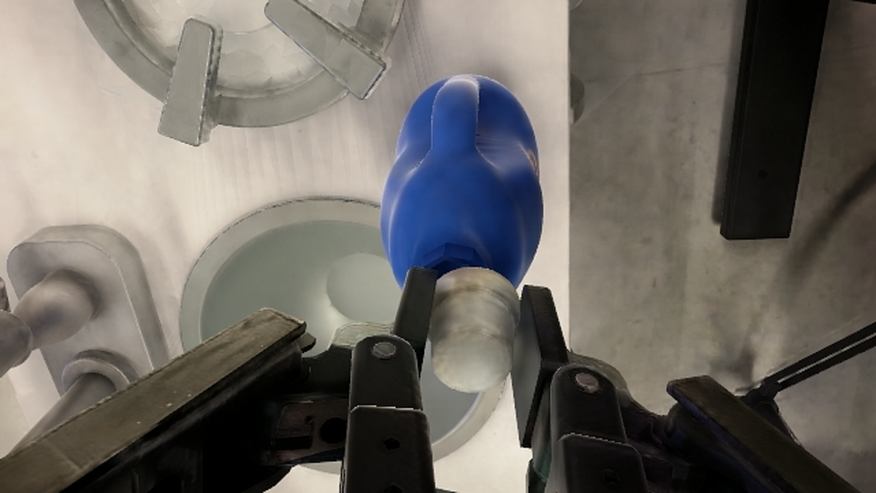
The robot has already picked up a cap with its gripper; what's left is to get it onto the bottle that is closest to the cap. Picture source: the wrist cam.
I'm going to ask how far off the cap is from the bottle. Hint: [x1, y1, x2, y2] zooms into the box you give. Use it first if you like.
[370, 200, 600, 430]
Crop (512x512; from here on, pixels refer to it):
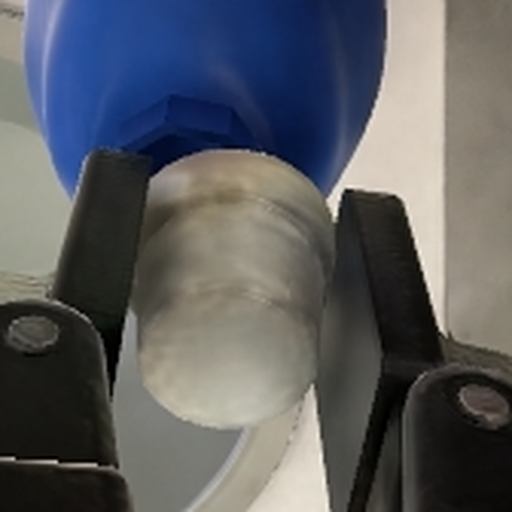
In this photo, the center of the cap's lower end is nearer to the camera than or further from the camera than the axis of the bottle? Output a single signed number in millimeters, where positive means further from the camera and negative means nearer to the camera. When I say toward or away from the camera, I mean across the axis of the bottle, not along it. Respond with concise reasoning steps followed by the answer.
Leading end at (230, 237), bottle at (182, 197)
Gap along the axis ≈ 3.5 mm
Pushed straight on, it lands at (231, 222)
Its miss has a component of 19.3 px further from the camera
Scale that way ≈ 7.18 px/mm
Offset = 19.3 / 7.18 = 2.7 mm
So: 2.7
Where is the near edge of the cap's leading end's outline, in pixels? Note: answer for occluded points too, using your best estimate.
(241, 146)
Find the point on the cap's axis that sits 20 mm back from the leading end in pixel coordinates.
(226, 340)
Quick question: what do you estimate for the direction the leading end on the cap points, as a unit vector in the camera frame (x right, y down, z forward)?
[0.07, -0.47, 0.88]
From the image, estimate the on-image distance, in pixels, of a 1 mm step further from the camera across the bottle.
7.2
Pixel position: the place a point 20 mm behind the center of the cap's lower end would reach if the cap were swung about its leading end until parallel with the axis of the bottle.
(222, 335)
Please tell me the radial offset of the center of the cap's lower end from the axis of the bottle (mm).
6.8 mm
